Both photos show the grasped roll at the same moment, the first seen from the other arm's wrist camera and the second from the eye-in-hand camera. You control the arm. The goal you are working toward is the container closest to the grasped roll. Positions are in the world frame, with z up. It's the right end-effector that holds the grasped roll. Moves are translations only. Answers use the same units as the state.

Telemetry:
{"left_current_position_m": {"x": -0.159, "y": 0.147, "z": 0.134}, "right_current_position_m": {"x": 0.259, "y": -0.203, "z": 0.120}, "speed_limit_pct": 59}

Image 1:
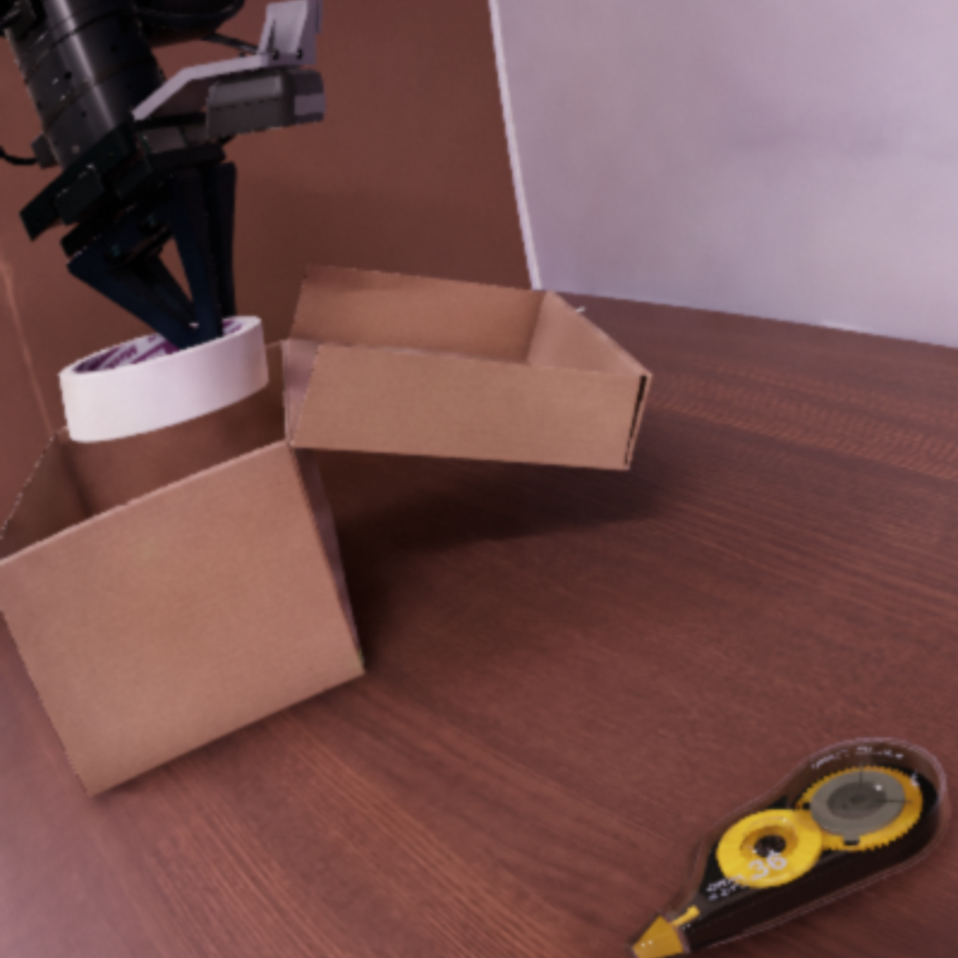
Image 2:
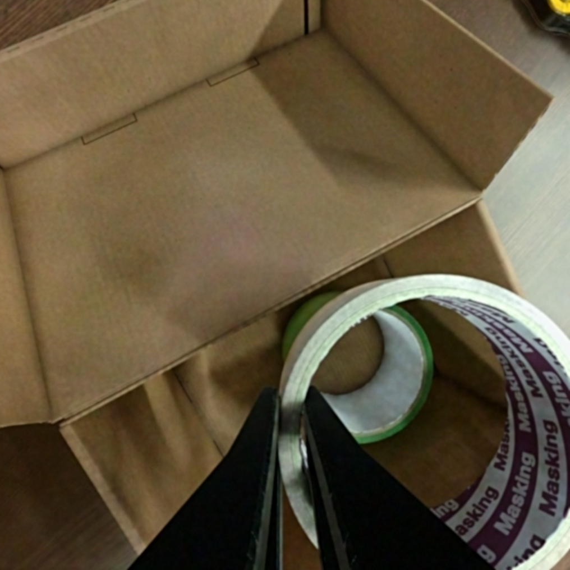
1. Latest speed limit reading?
59%
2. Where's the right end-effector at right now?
{"x": 0.259, "y": -0.203, "z": 0.120}
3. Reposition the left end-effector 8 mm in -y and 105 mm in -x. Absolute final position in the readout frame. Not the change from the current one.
{"x": -0.264, "y": 0.139, "z": 0.134}
